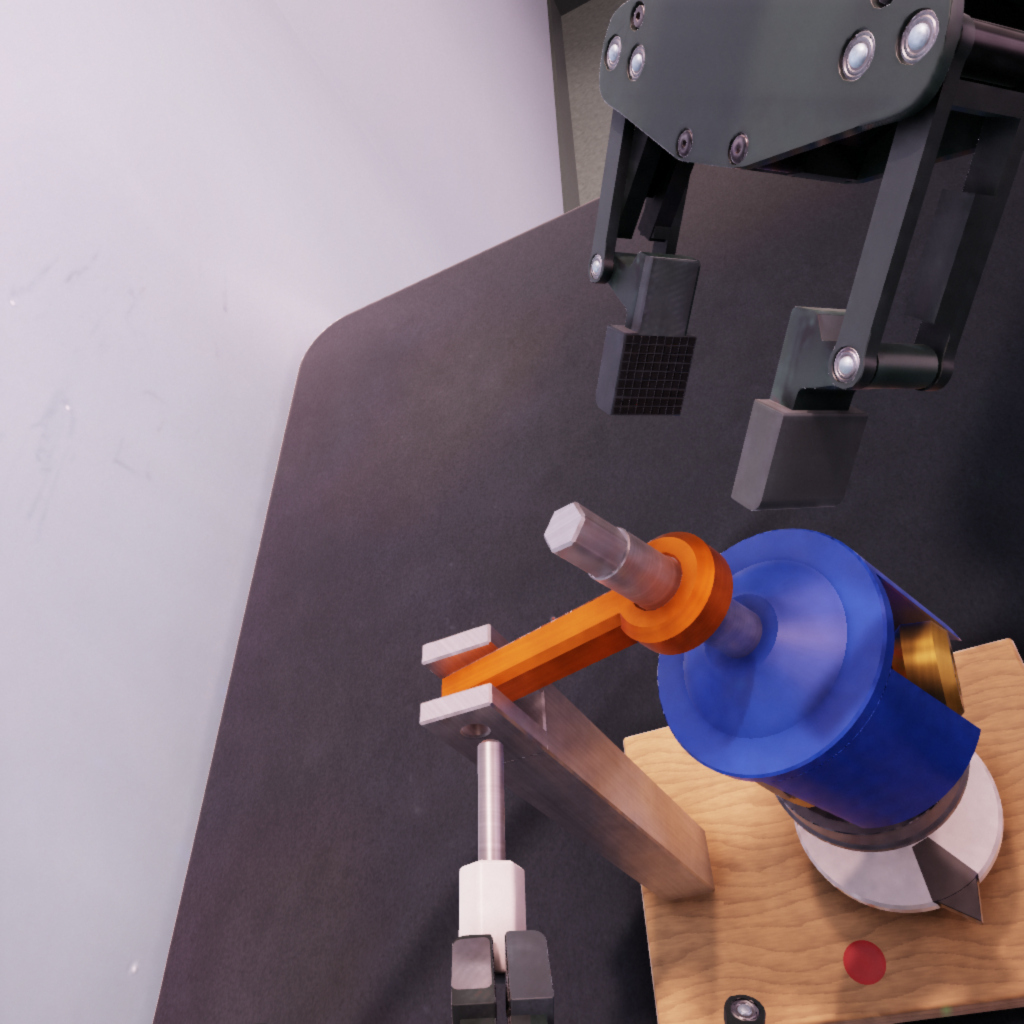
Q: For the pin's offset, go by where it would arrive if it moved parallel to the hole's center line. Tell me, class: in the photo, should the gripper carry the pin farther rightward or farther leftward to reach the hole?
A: It should carry it farther leftward.
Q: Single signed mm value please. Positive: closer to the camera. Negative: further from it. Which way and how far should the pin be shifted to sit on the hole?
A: -4
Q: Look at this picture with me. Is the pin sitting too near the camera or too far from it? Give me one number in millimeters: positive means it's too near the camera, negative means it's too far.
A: +4 mm
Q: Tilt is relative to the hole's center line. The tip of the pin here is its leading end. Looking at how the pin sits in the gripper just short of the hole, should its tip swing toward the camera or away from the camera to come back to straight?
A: Its tip should swing 4° away from the camera.
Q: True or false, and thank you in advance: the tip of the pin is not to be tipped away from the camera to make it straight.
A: False
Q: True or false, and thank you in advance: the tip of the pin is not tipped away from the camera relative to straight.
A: True
